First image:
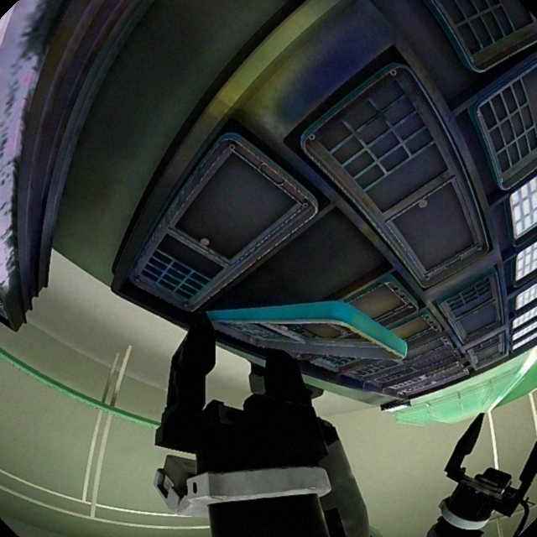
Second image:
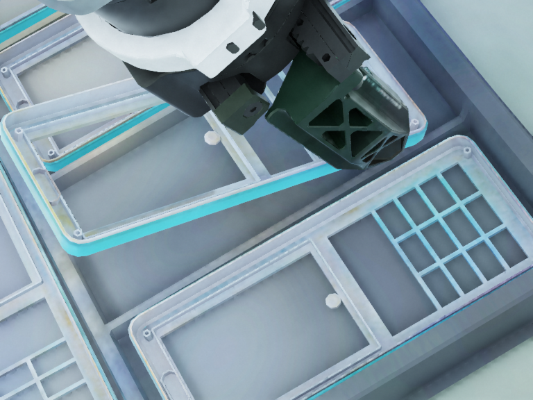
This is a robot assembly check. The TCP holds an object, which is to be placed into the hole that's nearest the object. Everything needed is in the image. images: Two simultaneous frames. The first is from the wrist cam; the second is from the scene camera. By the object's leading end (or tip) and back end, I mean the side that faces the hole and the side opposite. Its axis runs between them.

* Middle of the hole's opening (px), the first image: (282, 297)
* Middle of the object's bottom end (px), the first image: (280, 326)
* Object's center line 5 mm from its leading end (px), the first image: (278, 334)
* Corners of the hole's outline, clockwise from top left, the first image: (194, 317), (335, 205), (397, 267), (254, 343)
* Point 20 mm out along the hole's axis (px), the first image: (281, 324)
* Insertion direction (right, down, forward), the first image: [0.06, -0.74, 0.67]
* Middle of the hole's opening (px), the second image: (243, 152)
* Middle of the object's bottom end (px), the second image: (218, 137)
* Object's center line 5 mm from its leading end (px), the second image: (220, 127)
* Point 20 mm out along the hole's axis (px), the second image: (233, 121)
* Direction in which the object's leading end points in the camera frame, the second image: [-0.17, 0.63, 0.76]
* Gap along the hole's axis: 27.5 mm
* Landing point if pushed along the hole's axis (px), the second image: (234, 179)
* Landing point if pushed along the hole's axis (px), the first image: (282, 287)
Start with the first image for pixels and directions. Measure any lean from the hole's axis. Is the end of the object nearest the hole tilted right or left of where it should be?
right
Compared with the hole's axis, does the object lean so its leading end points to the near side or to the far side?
Near side
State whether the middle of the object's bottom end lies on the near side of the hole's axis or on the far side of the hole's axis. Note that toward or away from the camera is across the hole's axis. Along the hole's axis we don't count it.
Near side
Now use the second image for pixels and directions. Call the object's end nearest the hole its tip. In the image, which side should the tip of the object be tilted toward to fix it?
Right
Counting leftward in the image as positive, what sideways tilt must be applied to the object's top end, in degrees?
22°
